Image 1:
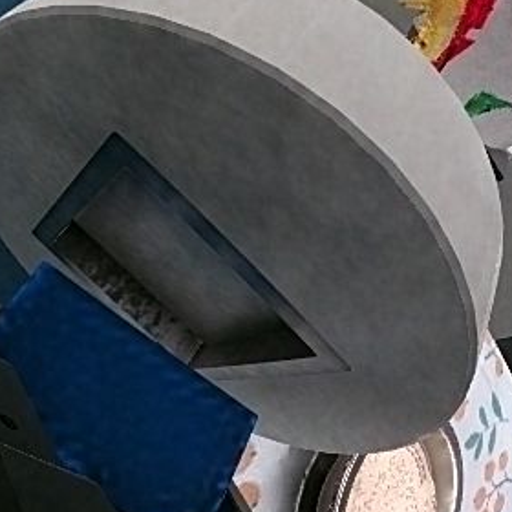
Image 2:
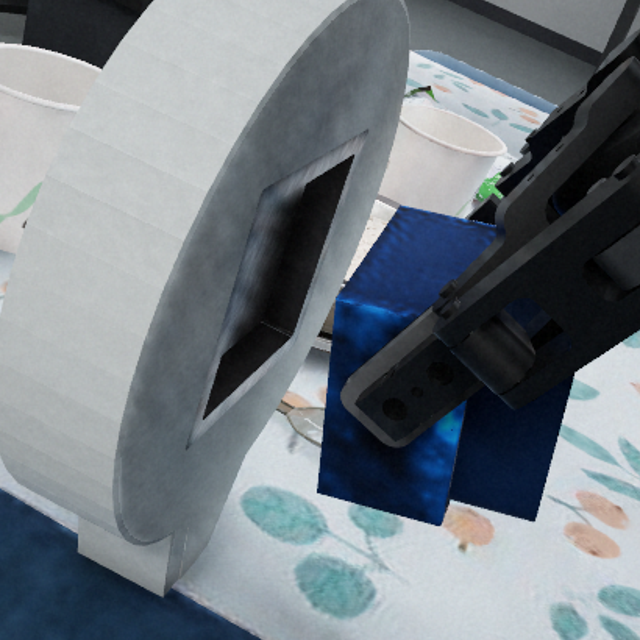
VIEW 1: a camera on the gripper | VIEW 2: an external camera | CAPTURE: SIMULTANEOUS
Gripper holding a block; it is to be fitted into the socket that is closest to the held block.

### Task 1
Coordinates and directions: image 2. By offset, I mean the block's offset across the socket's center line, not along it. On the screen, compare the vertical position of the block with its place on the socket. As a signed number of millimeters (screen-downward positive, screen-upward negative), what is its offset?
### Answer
+6.5 mm
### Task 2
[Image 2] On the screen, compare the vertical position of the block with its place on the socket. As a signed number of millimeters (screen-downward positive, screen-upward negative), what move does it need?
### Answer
-6.5 mm
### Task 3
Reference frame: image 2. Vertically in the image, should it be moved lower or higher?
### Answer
Higher
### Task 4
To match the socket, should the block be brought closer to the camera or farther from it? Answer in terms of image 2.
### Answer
Closer
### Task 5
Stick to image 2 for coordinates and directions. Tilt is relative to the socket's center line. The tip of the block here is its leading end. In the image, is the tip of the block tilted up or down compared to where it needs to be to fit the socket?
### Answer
down
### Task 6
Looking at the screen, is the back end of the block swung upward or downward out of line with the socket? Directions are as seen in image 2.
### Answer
upward
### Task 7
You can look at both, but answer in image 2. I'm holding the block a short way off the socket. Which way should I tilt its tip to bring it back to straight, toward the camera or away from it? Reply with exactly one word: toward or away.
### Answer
toward
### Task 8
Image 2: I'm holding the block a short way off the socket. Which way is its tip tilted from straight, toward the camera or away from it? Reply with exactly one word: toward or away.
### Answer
away
